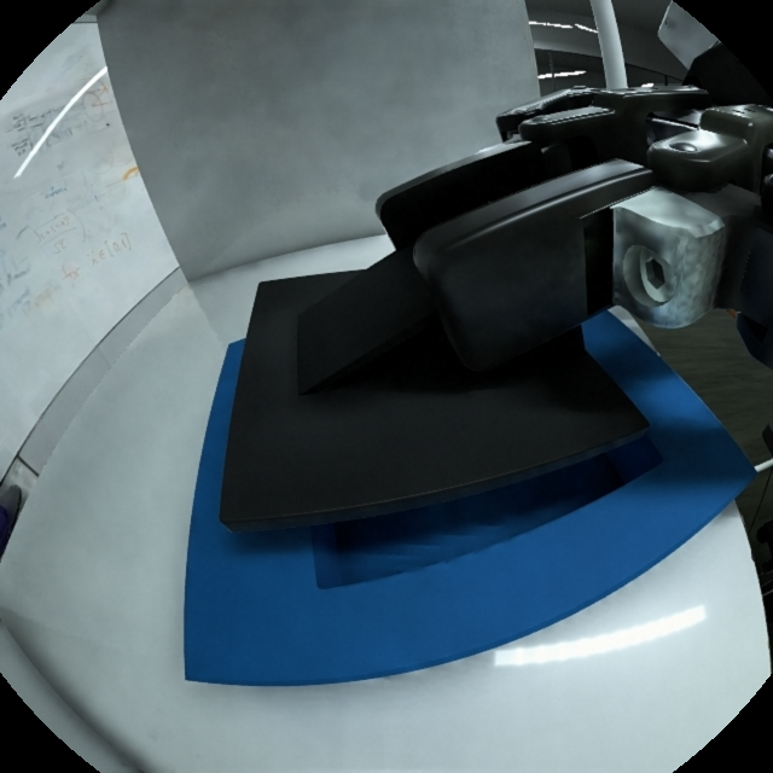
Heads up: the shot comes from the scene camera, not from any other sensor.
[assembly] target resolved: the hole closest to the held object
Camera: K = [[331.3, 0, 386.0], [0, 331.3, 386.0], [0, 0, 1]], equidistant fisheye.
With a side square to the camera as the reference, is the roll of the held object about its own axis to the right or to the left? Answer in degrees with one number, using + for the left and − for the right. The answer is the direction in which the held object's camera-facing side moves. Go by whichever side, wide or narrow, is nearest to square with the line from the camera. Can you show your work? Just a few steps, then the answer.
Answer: Across its lower end, its midline runs from [246, 374] to [552, 334]
Square to the camera, that would run from [259, 341] to [572, 363]
So it's rolled about 18° to the right
Answer: -18

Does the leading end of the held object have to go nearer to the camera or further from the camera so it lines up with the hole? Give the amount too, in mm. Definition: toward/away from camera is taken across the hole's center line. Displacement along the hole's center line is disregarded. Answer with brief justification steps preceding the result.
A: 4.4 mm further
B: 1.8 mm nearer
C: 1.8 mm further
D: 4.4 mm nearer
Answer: Lower end at [416, 349], hole at [455, 395]
Gap along the axis ≈ 12.5 mm
Pushed straight in, it lands at [422, 393]
Its miss has a component of 6.0 px further from the camera
Scale that way ≈ 3.25 px/mm
Offset = 6.0 / 3.25 = 1.8 mm
Answer: B

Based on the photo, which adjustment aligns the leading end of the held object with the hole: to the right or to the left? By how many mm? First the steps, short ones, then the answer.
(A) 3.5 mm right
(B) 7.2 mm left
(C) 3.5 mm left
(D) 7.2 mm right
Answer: Lower end at [416, 349], hole at [455, 395]
Gap along the axis ≈ 12.5 mm
Pushed straight in, it lands at [422, 393]
Its miss has a component of 32.3 px to the left
Scale that way ≈ 4.48 px/mm
Offset = 32.3 / 4.48 = 7.2 mm
Answer: D

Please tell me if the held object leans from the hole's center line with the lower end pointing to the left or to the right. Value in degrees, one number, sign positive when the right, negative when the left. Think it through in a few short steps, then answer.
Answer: Lower end at [416, 349]
20 mm back along its center line: [421, 254]
If it were straight, that would be at [400, 256]
The difference has a component of 21.0 px to the right
At about 6.02 px/mm, that's 21.0 / 6.02 = 3.5 mm
Its top leans asin(3.5 / 20) = 10° that way, so its lower end points to the left
Answer: -10

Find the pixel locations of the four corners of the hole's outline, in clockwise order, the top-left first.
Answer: [302, 350], [517, 294], [665, 460], [317, 590]

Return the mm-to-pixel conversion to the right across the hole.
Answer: 4.5
